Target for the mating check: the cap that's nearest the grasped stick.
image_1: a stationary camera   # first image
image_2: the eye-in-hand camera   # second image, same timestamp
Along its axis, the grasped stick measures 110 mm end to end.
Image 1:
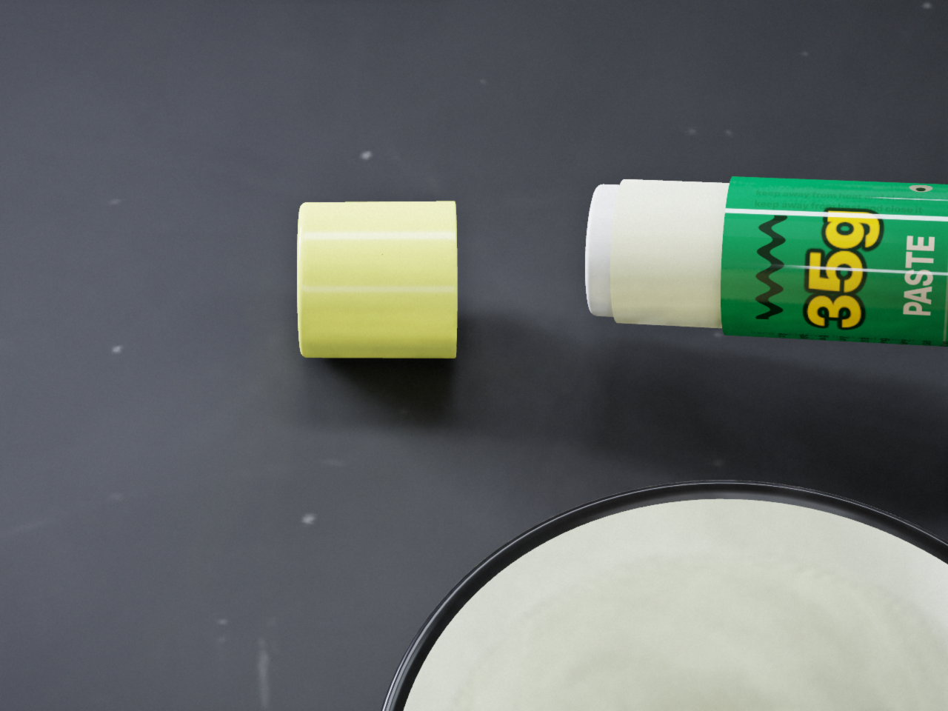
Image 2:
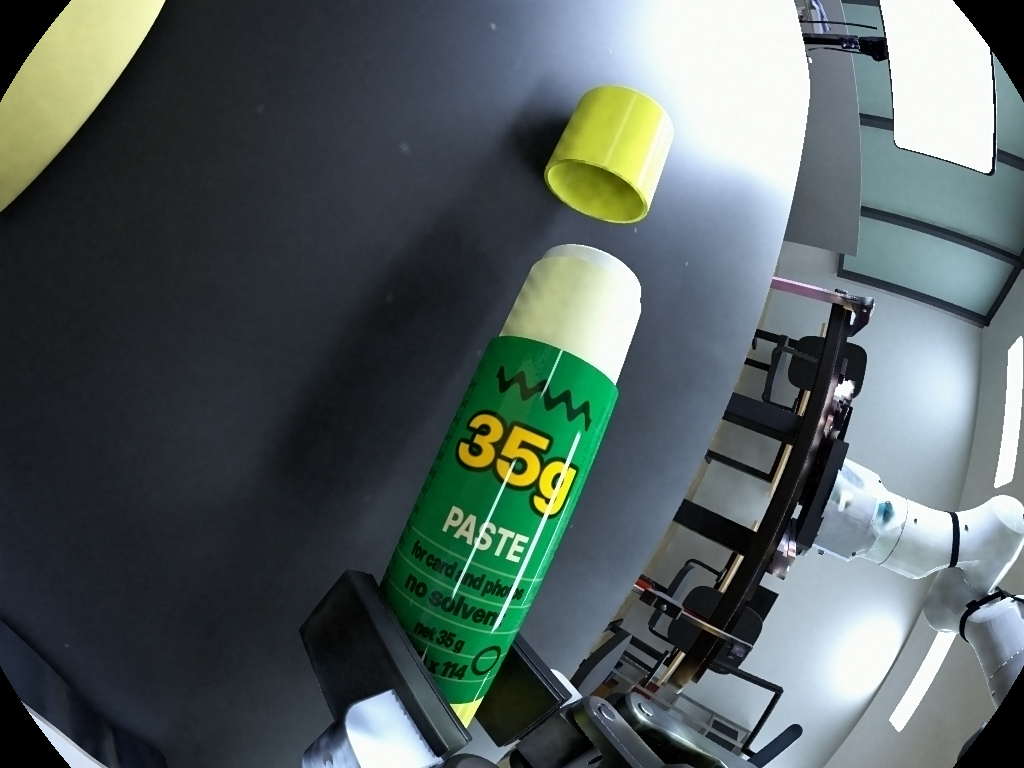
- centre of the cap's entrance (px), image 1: (455, 279)
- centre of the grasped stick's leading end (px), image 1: (594, 250)
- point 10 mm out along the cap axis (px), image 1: (507, 279)
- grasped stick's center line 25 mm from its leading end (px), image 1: (727, 255)
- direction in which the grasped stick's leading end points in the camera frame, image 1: [-0.98, -0.05, 0.20]
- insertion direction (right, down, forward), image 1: [-1.00, 0.00, -0.03]
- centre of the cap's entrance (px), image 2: (595, 193)
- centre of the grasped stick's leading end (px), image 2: (591, 277)
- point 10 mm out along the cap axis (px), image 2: (582, 223)
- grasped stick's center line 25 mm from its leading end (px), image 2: (552, 370)
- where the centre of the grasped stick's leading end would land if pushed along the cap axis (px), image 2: (626, 189)
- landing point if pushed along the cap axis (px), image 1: (456, 250)
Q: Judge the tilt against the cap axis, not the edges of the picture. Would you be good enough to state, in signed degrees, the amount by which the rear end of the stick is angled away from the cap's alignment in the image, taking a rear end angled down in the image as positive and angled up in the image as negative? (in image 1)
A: +2.7°
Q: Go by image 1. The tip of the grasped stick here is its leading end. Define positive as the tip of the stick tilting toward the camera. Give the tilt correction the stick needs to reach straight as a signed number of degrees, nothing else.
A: 13.6
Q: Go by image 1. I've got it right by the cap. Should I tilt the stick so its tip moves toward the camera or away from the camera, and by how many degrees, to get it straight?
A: Tip toward the camera, 13.6°
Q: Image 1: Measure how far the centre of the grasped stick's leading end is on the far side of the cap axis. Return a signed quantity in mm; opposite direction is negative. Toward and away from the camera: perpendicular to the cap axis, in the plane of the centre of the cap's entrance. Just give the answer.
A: -9.7
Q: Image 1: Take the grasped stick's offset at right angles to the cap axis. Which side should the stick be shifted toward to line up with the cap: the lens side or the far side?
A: the far side
